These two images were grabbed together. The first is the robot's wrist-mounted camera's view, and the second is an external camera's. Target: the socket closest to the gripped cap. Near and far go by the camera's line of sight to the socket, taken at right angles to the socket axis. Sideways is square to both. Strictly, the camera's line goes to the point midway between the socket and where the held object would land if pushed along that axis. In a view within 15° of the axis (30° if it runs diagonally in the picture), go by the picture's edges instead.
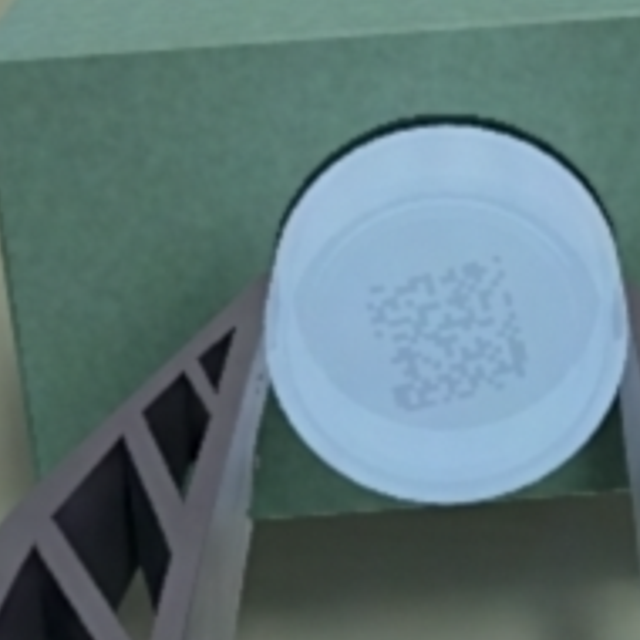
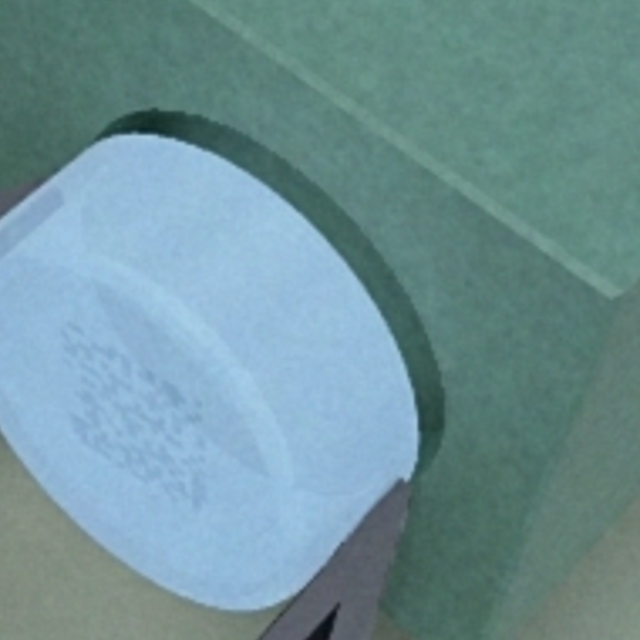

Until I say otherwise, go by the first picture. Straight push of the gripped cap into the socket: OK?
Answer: Yes. It's lined up and straight, so push it straight in.
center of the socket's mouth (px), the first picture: (446, 277)
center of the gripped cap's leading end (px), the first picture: (447, 288)
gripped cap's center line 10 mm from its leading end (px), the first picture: (446, 333)
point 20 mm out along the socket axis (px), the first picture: (446, 373)
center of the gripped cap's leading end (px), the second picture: (237, 328)
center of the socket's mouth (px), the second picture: (257, 308)
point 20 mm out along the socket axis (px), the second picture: (65, 481)
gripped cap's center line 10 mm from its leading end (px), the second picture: (143, 412)
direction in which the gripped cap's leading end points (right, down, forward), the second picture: [0.61, -0.57, 0.55]
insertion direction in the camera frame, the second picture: [0.60, -0.59, 0.54]
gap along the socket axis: 0.002 m
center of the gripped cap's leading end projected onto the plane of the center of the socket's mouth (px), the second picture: (257, 310)
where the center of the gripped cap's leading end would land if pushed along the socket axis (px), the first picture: (447, 279)

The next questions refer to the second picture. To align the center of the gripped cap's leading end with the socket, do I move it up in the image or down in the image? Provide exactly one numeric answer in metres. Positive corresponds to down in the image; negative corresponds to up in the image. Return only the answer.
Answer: 0.000
